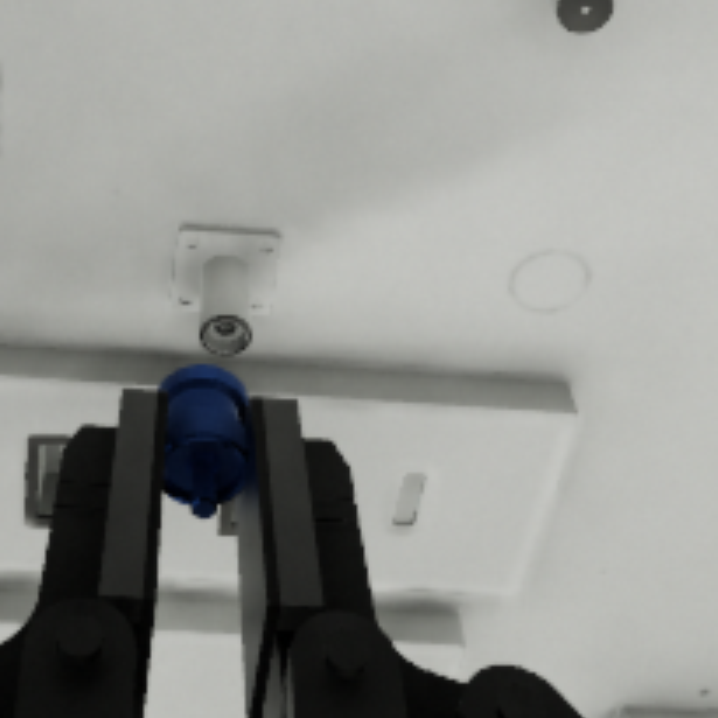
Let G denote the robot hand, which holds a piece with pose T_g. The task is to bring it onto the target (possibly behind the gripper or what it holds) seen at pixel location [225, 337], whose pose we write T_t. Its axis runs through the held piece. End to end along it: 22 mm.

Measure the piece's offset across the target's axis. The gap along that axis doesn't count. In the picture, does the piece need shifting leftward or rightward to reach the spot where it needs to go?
It needs shifting rightward.

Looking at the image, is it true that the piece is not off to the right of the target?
Yes

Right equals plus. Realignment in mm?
4 mm

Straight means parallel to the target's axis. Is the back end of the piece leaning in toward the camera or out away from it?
toward

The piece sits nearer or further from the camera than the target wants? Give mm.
Further, 3 mm.

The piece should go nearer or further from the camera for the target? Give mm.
Nearer, 3 mm.

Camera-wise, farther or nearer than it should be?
Farther
